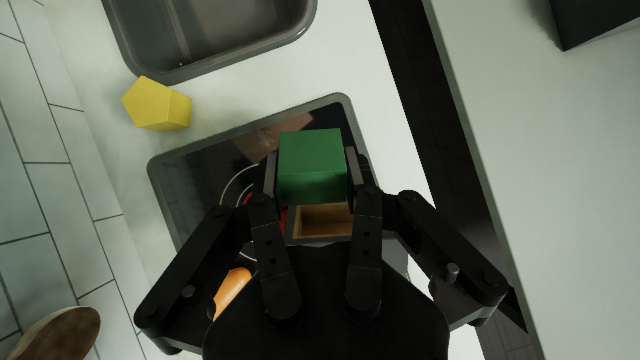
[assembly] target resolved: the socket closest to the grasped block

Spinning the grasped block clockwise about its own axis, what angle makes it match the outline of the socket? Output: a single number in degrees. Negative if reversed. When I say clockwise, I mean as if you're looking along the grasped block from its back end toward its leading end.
1

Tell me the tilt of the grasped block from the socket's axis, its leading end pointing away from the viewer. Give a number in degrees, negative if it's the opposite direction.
25

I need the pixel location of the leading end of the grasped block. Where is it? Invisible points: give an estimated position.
[313, 180]

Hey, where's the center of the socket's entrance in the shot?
[328, 218]

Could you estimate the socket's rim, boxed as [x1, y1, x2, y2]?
[297, 203, 363, 236]

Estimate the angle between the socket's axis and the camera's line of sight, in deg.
62

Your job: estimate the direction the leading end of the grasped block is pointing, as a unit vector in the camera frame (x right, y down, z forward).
[0.04, 0.70, 0.72]

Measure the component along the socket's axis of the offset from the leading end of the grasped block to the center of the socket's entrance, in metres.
0.0275

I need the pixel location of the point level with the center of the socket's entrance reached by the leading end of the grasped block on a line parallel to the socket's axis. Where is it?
[316, 219]

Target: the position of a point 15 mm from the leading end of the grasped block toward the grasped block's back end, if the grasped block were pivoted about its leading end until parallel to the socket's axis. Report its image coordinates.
[311, 158]
